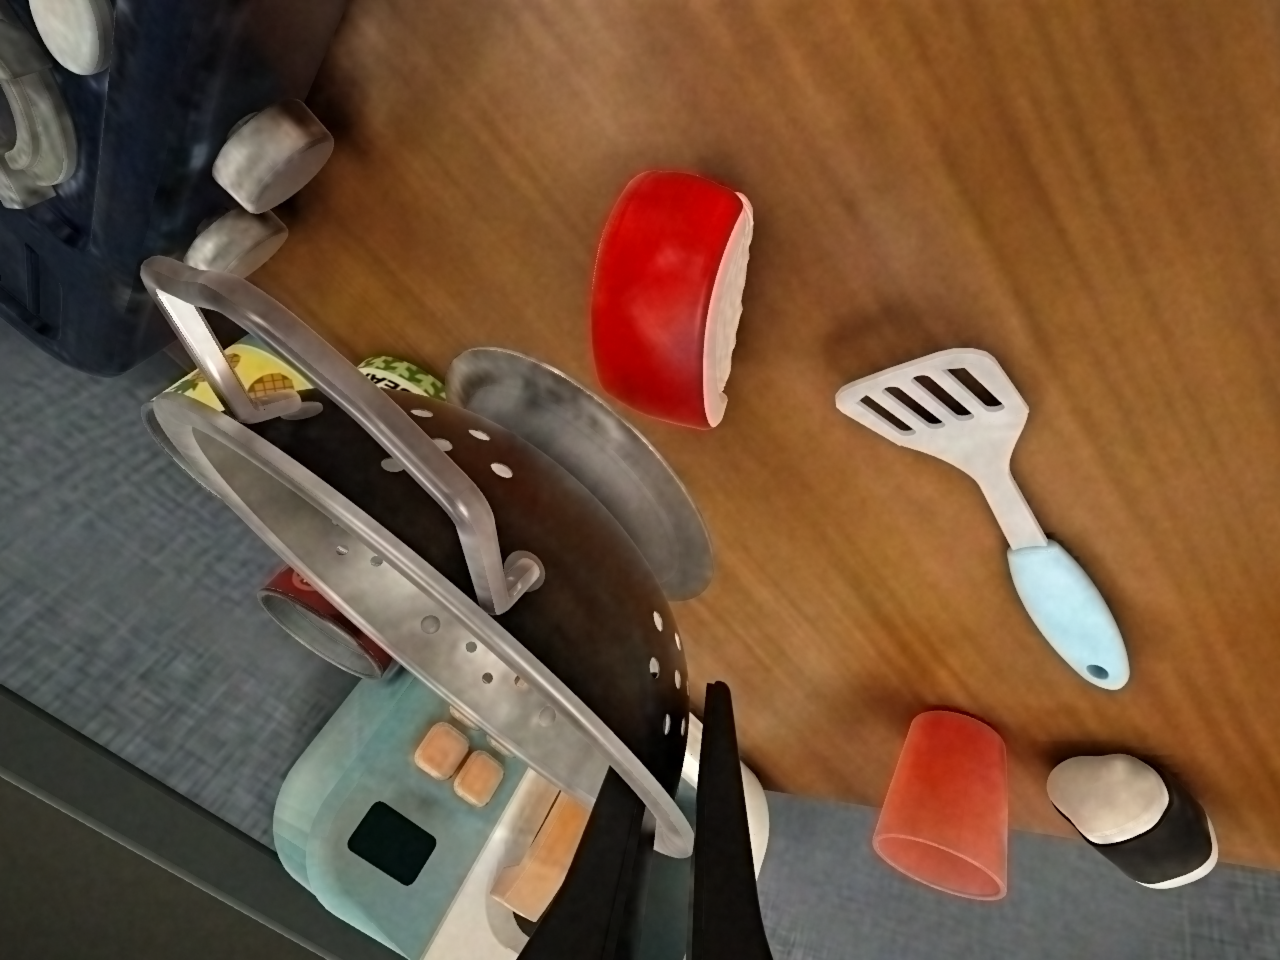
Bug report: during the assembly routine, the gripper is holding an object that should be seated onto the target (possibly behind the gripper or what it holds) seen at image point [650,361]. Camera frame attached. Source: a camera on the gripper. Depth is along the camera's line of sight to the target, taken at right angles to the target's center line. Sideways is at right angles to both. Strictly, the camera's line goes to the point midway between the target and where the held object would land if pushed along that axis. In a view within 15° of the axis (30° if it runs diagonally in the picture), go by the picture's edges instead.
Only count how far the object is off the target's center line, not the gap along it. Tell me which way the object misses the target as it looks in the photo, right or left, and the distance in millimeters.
Right, 2.0 millimeters
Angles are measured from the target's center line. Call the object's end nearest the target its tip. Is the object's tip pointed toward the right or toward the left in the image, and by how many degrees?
Toward the right, 6°
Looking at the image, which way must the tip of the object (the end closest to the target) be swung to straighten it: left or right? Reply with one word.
left
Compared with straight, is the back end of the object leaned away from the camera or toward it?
Away from the camera
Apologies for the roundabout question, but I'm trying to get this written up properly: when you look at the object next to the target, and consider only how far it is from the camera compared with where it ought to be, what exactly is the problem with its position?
It's too far from the camera
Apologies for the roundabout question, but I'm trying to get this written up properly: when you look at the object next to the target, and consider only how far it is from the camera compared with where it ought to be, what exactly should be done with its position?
Move it closer to the camera
